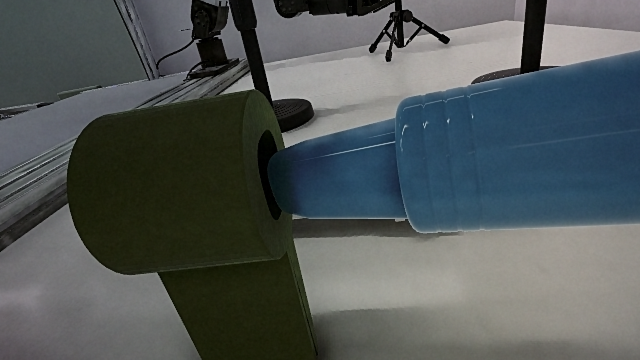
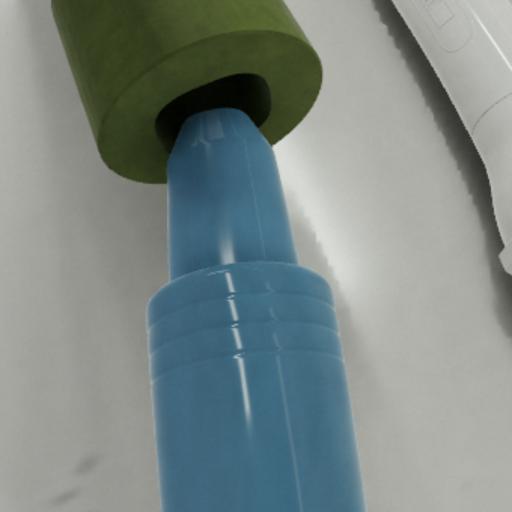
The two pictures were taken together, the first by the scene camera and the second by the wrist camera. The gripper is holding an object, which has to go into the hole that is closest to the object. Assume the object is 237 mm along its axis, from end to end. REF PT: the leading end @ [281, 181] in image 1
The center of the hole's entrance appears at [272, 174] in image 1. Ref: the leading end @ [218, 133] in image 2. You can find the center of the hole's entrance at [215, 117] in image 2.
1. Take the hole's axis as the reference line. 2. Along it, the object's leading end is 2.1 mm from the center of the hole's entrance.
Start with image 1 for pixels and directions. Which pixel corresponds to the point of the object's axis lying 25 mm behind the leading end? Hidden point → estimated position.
[367, 171]

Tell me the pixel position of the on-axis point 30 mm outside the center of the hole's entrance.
[379, 159]

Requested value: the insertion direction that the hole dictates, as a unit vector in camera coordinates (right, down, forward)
[-0.98, 0.13, 0.12]

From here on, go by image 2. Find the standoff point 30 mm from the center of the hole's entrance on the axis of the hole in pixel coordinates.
[274, 248]

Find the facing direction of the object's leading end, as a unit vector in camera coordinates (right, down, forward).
[-0.11, -0.96, 0.28]

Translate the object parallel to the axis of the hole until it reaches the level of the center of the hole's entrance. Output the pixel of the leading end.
[214, 125]

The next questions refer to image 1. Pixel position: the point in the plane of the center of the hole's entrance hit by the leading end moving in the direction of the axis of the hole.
[274, 182]

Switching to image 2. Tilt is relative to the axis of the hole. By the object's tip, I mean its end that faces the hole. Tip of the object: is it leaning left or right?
Right.

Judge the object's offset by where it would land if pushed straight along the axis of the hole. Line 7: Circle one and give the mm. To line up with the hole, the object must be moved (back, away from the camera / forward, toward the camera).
Forward, toward the camera, 2.5 mm

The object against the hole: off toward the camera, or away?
away

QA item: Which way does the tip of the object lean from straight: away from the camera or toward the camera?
The tip leans 7° away from the camera.

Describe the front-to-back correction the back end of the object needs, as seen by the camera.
Leaning away from the camera

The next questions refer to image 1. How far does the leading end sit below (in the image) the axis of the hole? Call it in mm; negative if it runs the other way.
+2.5

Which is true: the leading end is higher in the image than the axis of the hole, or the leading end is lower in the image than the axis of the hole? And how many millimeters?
2.5 mm lower
